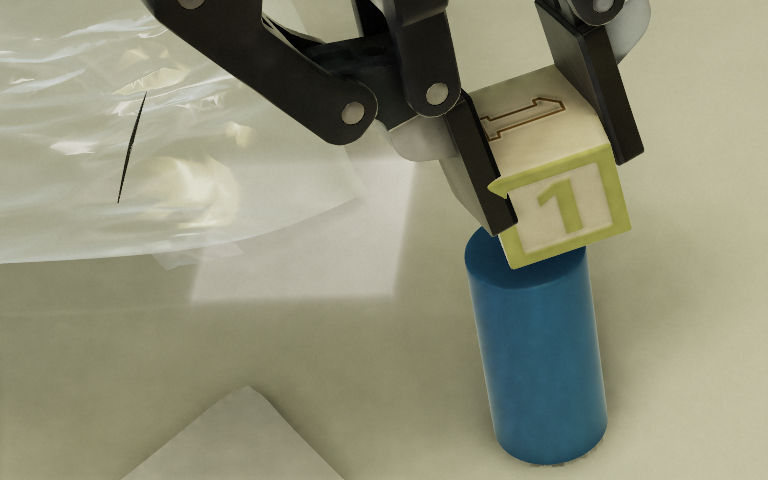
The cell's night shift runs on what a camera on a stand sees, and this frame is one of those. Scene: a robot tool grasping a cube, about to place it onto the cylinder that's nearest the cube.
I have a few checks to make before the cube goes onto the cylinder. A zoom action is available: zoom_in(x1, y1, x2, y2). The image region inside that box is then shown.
zoom_in(400, 120, 760, 480)
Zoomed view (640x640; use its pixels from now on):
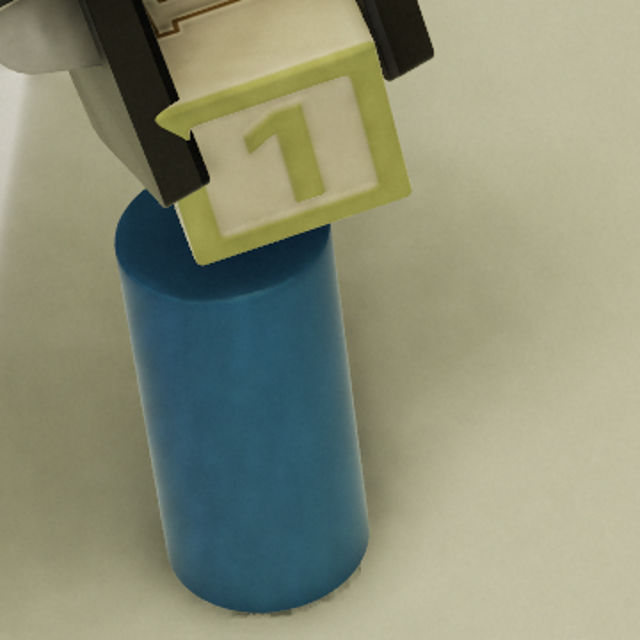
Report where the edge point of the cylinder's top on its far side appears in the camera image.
[211, 158]
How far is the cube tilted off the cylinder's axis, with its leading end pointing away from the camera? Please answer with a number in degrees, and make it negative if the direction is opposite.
7
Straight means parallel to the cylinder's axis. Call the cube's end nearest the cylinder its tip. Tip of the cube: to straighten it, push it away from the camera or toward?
Toward
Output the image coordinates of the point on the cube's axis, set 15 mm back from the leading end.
[251, 77]
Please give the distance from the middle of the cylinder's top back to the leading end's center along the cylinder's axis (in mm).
10.3
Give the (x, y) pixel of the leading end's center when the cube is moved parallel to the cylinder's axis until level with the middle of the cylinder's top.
[282, 213]
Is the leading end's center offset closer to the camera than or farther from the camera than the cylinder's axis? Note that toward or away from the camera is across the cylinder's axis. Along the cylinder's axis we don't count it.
Farther
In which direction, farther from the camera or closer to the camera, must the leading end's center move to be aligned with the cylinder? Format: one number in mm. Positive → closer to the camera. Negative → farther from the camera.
1.2
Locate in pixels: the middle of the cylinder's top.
[221, 228]
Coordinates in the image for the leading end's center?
[274, 154]
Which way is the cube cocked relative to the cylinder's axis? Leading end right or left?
Right
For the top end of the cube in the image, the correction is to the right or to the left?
right
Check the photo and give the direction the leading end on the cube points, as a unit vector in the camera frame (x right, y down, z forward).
[0.24, 0.65, 0.72]
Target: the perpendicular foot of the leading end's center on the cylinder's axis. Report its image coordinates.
[212, 169]
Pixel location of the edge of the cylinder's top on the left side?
[112, 243]
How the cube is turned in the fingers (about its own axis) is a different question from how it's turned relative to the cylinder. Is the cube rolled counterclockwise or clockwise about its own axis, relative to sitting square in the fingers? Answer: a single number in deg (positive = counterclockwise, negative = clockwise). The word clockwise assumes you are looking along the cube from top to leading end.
-14
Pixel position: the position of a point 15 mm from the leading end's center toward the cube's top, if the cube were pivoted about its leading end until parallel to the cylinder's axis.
[261, 65]
